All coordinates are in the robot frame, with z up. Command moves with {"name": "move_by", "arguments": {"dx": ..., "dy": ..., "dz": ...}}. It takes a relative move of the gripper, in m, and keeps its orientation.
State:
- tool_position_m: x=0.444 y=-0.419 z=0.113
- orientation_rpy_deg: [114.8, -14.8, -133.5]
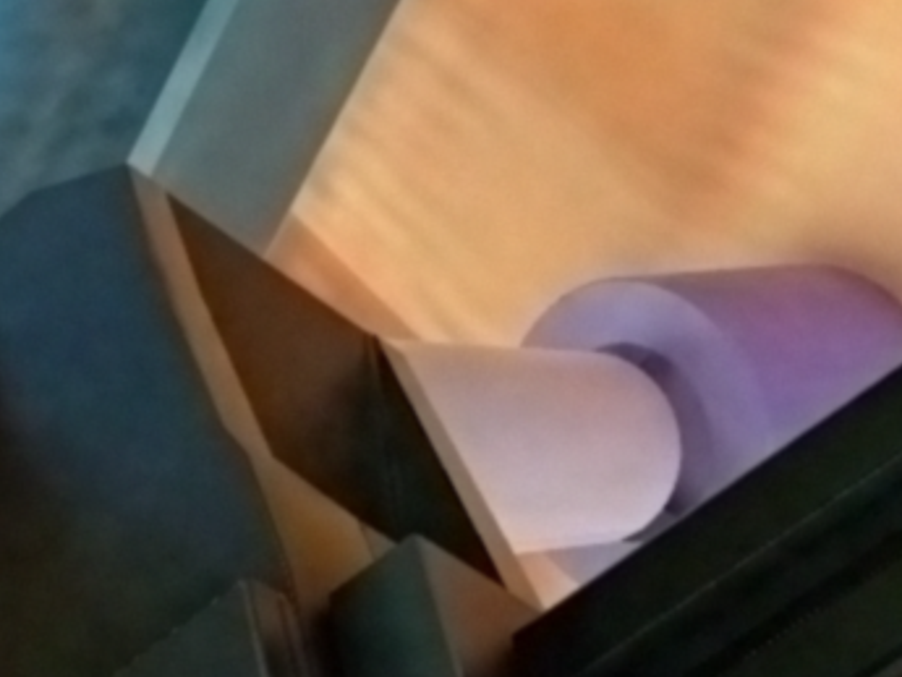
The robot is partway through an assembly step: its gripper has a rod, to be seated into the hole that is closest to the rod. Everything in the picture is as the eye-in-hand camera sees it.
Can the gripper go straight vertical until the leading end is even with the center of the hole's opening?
{"name": "move_by", "arguments": {"dx": 0.000, "dy": 0.000, "dz": -0.005}}
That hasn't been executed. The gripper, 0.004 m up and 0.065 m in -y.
{"name": "move_by", "arguments": {"dx": 0.000, "dy": -0.065, "dz": 0.004}}
